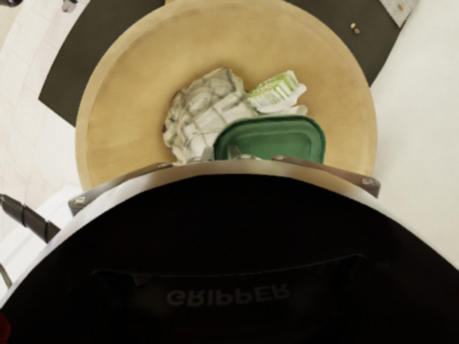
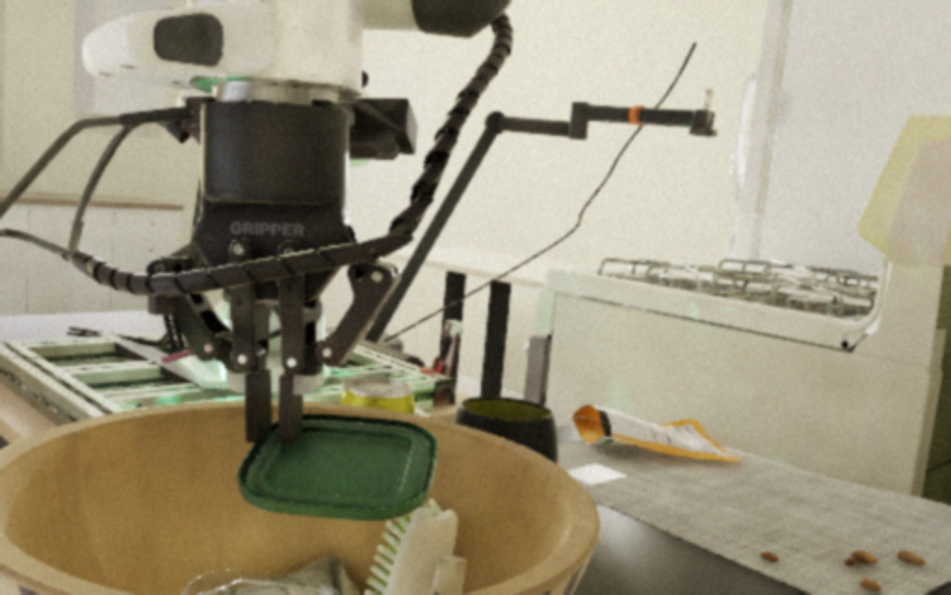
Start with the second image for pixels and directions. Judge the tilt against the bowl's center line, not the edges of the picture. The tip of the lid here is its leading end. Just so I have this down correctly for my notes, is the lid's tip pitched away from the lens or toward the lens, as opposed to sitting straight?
Away
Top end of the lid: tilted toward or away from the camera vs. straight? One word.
toward
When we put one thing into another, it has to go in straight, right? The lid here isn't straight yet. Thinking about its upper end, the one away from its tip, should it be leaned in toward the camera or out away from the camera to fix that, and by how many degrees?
Out away from the camera, 10 degrees.
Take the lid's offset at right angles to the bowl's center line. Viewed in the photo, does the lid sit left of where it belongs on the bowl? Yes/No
No
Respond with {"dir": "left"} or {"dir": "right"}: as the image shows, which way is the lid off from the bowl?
{"dir": "right"}
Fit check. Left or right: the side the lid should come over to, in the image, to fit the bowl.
Left
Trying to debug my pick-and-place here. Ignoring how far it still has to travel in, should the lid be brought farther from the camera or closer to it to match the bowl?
Farther
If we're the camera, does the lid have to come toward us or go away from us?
away from us
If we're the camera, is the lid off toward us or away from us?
toward us
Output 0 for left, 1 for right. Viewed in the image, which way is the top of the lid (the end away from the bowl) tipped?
0
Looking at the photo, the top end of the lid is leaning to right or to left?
left
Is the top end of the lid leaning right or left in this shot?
Left.
